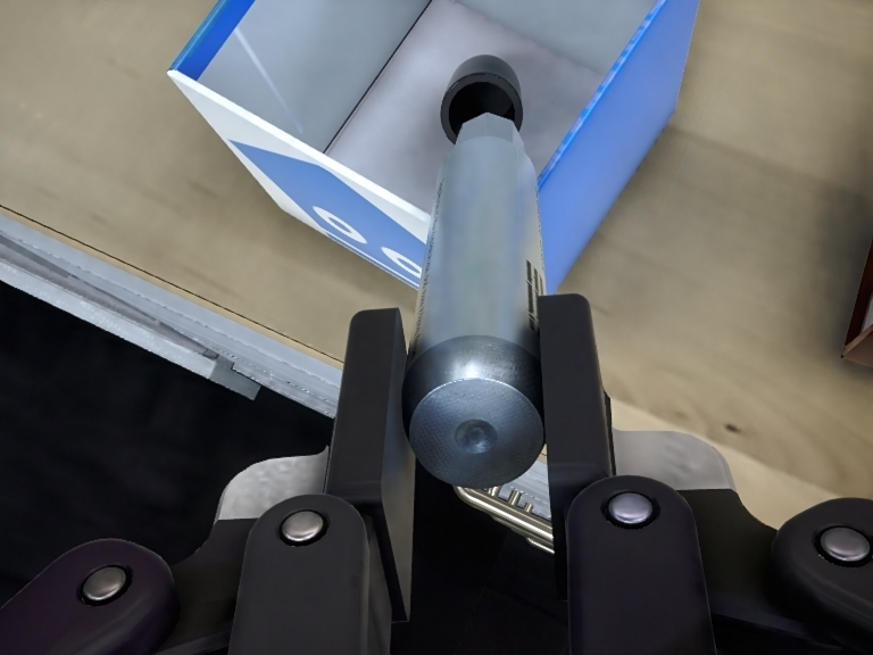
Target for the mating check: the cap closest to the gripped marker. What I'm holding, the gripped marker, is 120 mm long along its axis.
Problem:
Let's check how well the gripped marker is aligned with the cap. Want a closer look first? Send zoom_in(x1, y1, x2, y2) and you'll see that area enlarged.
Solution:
zoom_in(380, 50, 600, 270)
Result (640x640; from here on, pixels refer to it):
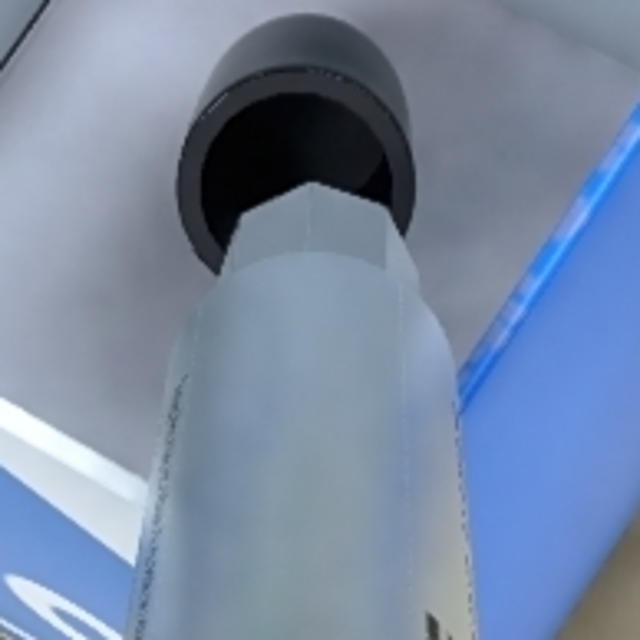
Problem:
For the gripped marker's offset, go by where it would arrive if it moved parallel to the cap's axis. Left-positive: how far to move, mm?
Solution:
2.7 mm
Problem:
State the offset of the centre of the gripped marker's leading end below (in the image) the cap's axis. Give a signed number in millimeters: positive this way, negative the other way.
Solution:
-0.6
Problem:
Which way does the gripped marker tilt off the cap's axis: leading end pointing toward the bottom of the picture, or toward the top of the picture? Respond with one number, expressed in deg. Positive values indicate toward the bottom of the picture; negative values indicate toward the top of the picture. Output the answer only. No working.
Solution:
-4
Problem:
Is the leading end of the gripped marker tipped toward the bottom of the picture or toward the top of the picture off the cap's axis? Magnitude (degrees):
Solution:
up, 4°
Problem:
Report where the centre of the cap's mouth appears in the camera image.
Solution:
(295, 190)
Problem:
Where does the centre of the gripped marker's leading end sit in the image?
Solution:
(316, 281)
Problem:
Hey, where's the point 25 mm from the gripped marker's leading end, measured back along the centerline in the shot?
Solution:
(311, 392)
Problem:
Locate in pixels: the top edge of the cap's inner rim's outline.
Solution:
(297, 90)
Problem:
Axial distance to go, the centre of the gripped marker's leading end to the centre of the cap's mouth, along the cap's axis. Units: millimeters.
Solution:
Unclear when looking along the axis: roughly 21 to 49 mm. A side view would help.
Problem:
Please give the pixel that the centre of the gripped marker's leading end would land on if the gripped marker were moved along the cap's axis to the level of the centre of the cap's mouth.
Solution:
(325, 184)
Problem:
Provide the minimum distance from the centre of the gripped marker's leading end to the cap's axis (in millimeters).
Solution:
2.8 mm
